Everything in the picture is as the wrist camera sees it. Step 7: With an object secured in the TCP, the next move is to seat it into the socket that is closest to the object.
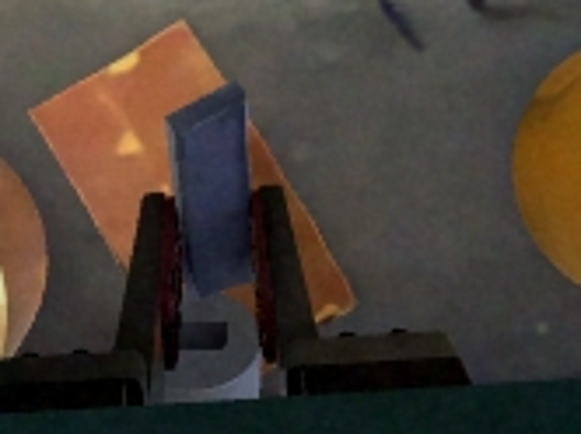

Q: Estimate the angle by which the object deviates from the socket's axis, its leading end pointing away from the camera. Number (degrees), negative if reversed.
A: 0
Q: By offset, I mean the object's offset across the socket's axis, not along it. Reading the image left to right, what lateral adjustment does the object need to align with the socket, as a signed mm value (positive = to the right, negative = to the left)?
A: -7.0 mm
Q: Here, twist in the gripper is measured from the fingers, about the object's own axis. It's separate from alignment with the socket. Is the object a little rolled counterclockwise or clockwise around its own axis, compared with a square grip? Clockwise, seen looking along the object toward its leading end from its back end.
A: Counterclockwise
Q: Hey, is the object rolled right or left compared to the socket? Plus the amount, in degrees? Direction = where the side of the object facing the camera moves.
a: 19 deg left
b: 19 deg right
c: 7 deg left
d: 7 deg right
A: b
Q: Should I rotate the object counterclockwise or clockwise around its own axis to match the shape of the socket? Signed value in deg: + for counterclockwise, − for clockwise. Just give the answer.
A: -19
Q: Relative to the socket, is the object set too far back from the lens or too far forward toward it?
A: Too far forward toward the lens, 4.7 mm.
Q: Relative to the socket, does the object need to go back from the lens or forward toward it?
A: Back from the lens, 4.7 mm.
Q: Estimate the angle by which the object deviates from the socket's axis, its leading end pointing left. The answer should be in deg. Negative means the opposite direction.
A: -5
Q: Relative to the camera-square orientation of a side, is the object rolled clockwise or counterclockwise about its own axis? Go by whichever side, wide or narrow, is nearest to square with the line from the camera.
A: Counterclockwise
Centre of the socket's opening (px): (192, 335)
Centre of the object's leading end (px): (221, 284)
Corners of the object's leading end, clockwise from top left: (183, 283), (247, 264), (259, 285), (194, 305)
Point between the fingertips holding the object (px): (215, 223)
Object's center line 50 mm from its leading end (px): (206, 105)
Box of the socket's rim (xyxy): [156, 322, 228, 349]
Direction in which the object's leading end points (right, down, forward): [0.08, 0.89, 0.45]
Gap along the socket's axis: 21.4 mm
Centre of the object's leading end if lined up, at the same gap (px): (192, 270)
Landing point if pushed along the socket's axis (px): (220, 350)
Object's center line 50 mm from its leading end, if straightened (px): (224, 104)
